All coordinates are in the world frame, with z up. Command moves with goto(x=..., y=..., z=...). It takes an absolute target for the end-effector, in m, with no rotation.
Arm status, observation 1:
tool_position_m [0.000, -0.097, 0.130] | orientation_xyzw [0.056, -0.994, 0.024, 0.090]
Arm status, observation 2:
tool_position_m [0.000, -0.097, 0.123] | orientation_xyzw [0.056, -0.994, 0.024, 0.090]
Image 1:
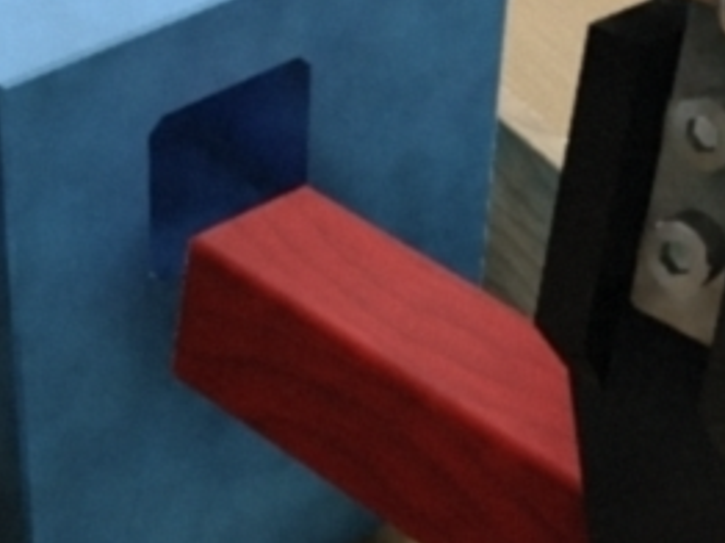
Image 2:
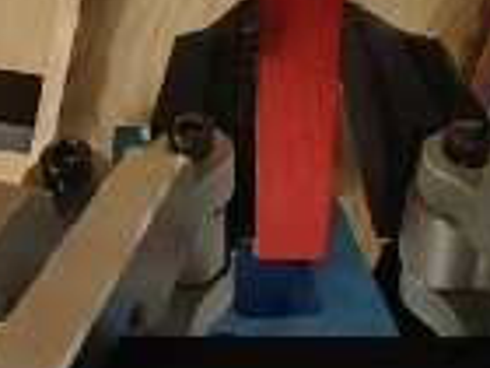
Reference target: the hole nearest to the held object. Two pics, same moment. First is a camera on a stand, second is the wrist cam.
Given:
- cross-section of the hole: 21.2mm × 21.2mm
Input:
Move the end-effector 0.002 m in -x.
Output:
goto(x=-0.002, y=-0.097, z=0.123)
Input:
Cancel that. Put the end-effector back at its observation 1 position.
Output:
goto(x=0.000, y=-0.097, z=0.130)
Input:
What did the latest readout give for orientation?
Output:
[0.056, -0.994, 0.024, 0.090]
